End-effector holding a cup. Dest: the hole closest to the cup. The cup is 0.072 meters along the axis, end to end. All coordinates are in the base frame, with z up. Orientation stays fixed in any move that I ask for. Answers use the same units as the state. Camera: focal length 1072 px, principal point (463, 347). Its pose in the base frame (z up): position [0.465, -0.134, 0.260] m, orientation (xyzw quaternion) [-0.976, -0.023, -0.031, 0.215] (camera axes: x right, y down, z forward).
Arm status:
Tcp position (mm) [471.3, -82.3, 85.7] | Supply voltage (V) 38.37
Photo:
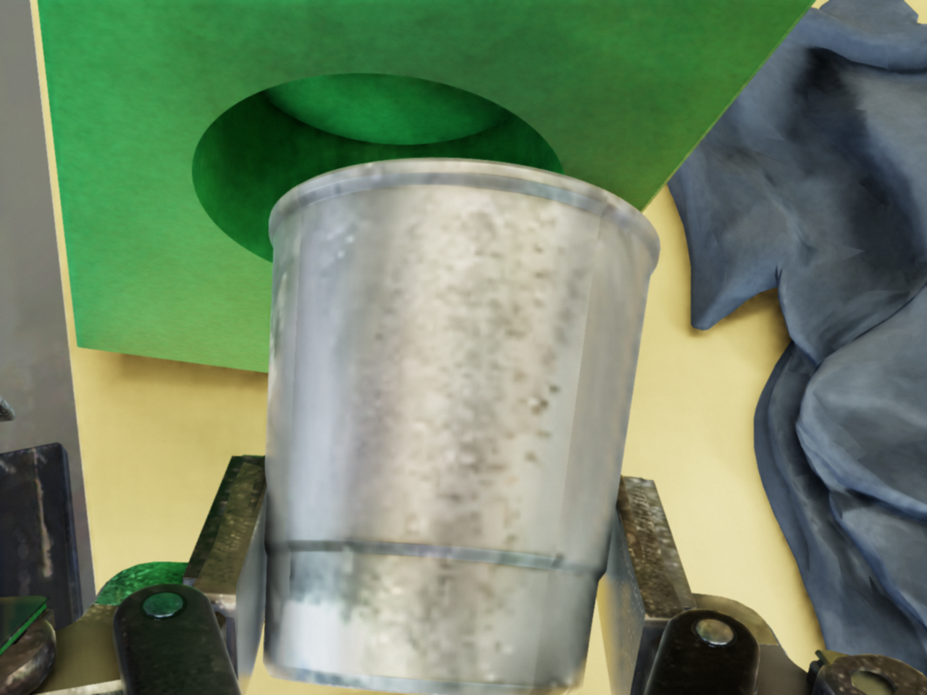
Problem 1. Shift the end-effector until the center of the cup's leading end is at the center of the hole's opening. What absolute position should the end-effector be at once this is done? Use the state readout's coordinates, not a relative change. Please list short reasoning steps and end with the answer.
Now at [471.3, -82.3, 85.7]
Move by [-14.8, 14.1, -10.0]
x: 471.3 - 14.8 = 456.5
y: -82.3 + 14.1 = -68.2
z: 85.7 - 10.0 = 75.7
=> [456.5, -68.2, 75.7]
